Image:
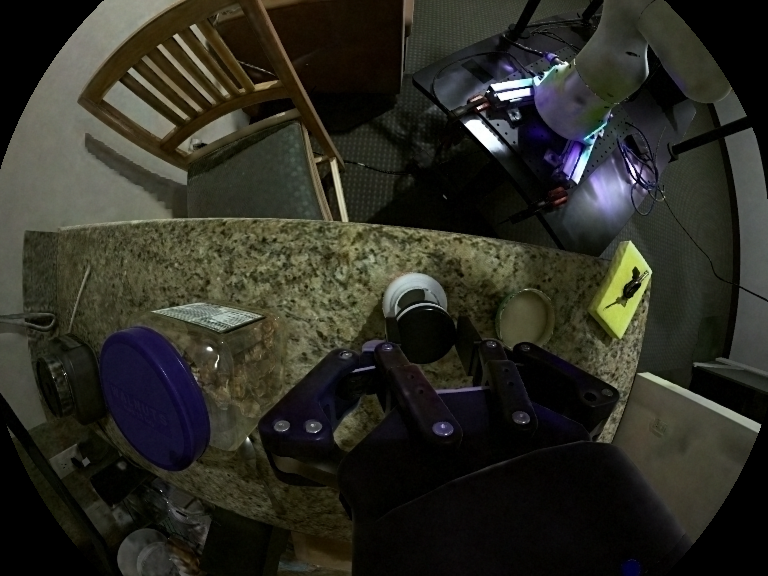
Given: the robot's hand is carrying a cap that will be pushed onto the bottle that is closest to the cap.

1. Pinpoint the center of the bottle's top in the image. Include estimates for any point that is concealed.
(417, 310)
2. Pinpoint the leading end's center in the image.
(421, 328)
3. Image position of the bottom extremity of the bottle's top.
(417, 332)
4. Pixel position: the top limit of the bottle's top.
(418, 286)
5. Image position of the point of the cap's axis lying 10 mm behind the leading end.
(424, 335)
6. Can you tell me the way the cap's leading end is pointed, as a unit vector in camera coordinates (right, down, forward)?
[-0.06, -0.29, 0.96]
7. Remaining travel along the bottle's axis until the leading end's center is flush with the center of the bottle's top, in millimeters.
Unclear when looking along the axis: about 0 to 16 mm. A look from the side would help.
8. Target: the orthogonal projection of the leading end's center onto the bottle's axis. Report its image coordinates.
(418, 311)
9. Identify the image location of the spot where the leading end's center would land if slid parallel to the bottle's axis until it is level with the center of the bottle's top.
(420, 326)
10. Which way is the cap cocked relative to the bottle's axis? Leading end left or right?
left
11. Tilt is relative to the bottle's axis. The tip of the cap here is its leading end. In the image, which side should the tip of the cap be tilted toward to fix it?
Right
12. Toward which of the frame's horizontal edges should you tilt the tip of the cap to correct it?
Toward the bottom edge
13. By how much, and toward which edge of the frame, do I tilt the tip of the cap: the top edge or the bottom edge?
13.2° toward the bottom edge
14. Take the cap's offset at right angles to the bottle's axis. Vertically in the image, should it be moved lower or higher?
Higher
